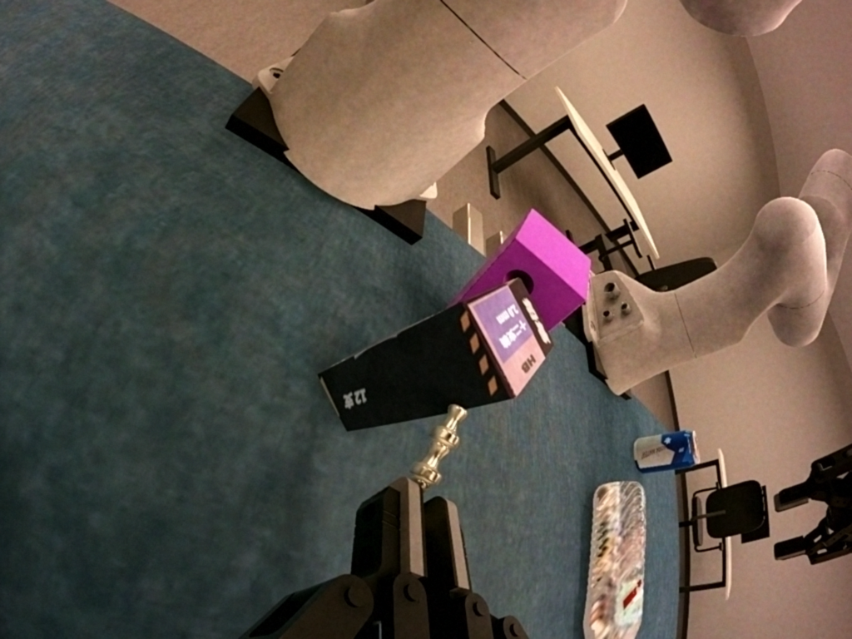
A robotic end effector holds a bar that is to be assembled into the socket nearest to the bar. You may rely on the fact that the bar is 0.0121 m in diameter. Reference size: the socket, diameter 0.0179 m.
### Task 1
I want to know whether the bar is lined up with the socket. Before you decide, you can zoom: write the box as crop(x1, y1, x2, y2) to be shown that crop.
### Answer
crop(390, 200, 720, 530)
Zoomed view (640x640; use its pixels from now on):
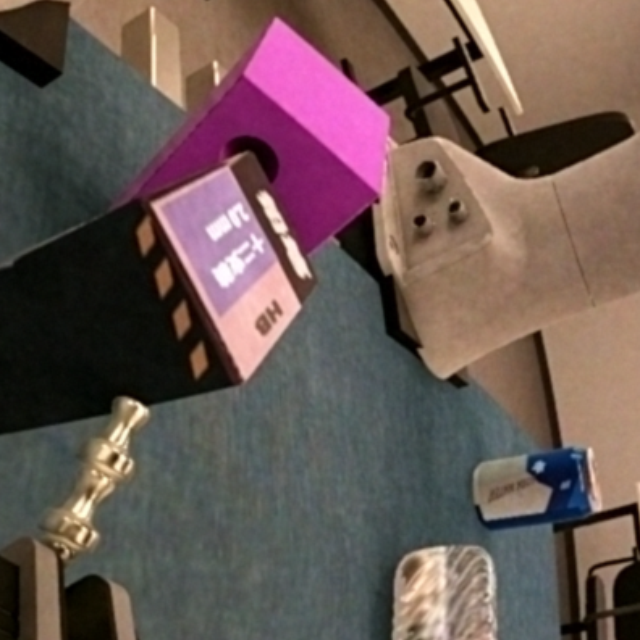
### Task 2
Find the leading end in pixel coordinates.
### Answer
[135, 402]
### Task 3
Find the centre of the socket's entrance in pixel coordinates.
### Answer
[248, 163]
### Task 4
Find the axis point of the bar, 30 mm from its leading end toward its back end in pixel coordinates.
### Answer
[66, 533]
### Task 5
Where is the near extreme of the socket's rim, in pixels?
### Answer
[259, 139]
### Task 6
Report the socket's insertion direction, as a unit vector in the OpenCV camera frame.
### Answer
[0.41, -0.55, 0.73]
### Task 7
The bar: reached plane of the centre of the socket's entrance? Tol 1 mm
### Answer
no
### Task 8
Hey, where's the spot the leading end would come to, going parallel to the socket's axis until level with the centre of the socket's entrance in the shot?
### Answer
[240, 181]
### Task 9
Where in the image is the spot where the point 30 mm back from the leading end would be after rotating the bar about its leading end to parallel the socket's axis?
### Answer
[74, 519]
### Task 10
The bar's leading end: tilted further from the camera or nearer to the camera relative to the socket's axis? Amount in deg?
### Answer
nearer, 22°
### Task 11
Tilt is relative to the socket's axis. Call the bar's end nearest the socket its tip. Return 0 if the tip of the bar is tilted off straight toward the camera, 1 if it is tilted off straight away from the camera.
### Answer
0
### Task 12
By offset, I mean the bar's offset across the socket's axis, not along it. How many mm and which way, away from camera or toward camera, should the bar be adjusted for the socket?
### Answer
7 mm toward the camera.
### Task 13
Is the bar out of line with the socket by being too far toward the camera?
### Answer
No
